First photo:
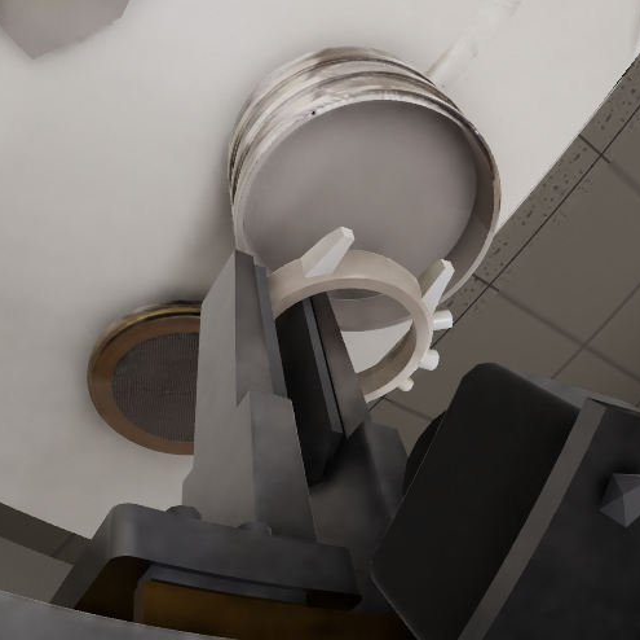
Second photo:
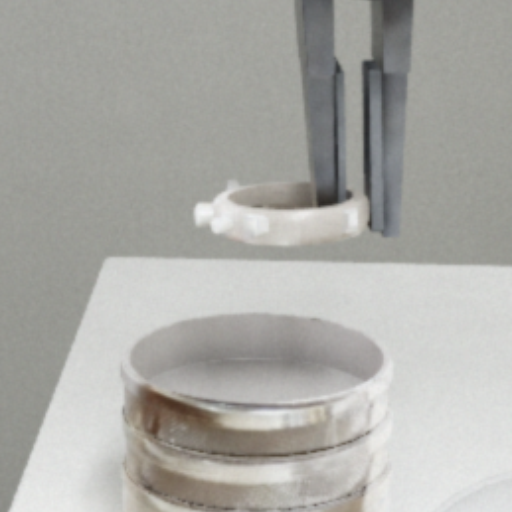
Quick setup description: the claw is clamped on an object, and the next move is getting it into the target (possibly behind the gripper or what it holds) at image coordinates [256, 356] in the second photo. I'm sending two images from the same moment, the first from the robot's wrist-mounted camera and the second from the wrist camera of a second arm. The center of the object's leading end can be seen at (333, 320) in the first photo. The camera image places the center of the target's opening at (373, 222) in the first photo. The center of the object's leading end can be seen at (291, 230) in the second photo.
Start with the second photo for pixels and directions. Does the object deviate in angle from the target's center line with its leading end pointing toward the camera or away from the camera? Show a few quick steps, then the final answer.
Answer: Leading end at (291, 230)
10 mm back along its center line: (290, 191)
If it were straight, that would be at (291, 192)
The difference has a component of 0.8 px away from the camera
At about 1.09 px/mm, that's 0.8 / 1.09 = 0.7 mm
Its rear end leans asin(0.7 / 10) = 4° that way, so its leading end points toward the camera
=> toward

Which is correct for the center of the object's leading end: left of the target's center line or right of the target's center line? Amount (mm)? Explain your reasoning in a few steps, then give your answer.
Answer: Leading end at (291, 230), target at (256, 356)
Gap along the axis ≈ 28.8 mm
Pushed straight in, it lands at (289, 337)
Its miss has a component of 32.3 px right
Scale that way ≈ 3.92 px/mm
Offset = 32.3 / 3.92 = 8.2 mm
=> right, 8.2 mm

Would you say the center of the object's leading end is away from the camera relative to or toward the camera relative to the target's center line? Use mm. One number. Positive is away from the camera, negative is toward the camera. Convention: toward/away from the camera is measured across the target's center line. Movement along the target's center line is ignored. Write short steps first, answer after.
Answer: The second photo: leading end at (291, 230), target at (256, 356)
The first photo: leading end at (333, 320), target at (373, 222)
Let g be the gap along the axis, d the offset away from the second photo's camera, and s the offset to the right in the second photo
s ≈ 8.2 mm
In the second photo it looks 31.9 mm out along the axis: 0.94 g + 0.34 d = 31.9
In the first photo it looks -16.3 mm across the axis (right is positive): -0.86 d - 0.52 s = -16.3
Solving: g = 28.9 mm, d = 14.0 mm
=> 14.0
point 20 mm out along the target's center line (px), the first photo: (393, 266)
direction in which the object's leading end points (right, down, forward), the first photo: [-0.11, -0.45, 0.88]
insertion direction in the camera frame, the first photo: [-0.13, -0.38, 0.92]
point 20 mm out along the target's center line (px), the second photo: (257, 280)
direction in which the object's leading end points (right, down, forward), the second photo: [0.02, 0.99, 0.10]
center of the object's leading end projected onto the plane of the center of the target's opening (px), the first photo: (313, 251)
